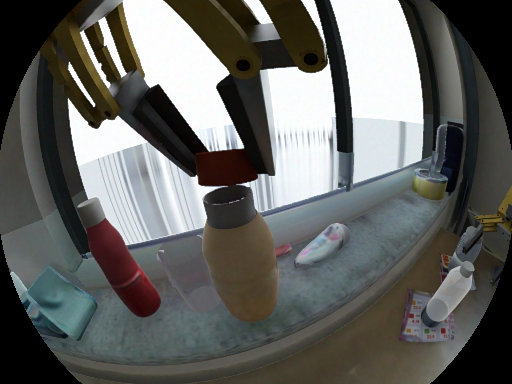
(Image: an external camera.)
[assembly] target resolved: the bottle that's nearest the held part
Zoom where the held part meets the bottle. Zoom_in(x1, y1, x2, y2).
zoom_in(140, 110, 260, 230)
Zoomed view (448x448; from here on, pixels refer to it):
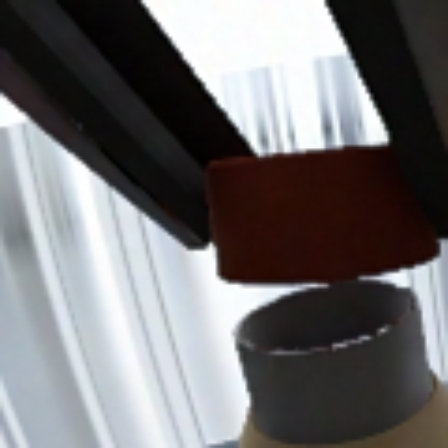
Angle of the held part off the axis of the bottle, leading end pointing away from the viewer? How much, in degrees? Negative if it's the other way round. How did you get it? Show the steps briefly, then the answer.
If it were straight, the held part would be seen about 74° from end-on
It's seen about 81° from end-on
Its rear end leans 81 - 74 = 7° away from the viewer, so its leading end points toward the viewer
So: -7
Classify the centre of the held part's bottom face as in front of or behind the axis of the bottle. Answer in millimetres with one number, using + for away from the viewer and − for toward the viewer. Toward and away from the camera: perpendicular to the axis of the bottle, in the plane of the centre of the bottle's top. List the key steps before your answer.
Leading end at (328, 261), bottle at (324, 312)
Gap along the axis ≈ 10.5 mm
Pushed straight on, it lands at (338, 315)
Its miss has a component of 5.6 px toward the viewer
Scale that way ≈ 1.91 px/mm
Offset = 5.6 / 1.91 = 2.9 mm
So: -2.9
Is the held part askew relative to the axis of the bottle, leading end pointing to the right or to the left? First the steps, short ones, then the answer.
Leading end at (328, 261)
20 mm back along its center line: (318, 149)
If it were straight, that would be at (309, 151)
The difference has a component of 8.5 px to the right
At about 5.78 px/mm, that's 8.5 / 5.78 = 1.5 mm
Its rear end leans asin(1.5 / 20) = 4° that way, so its leading end points to the left
So: left
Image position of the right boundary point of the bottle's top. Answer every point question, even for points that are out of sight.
(418, 294)
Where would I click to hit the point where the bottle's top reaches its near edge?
(331, 351)
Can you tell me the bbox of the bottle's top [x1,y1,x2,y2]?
[232, 279, 419, 355]
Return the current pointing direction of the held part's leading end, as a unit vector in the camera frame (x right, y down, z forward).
[0.07, 0.97, 0.24]
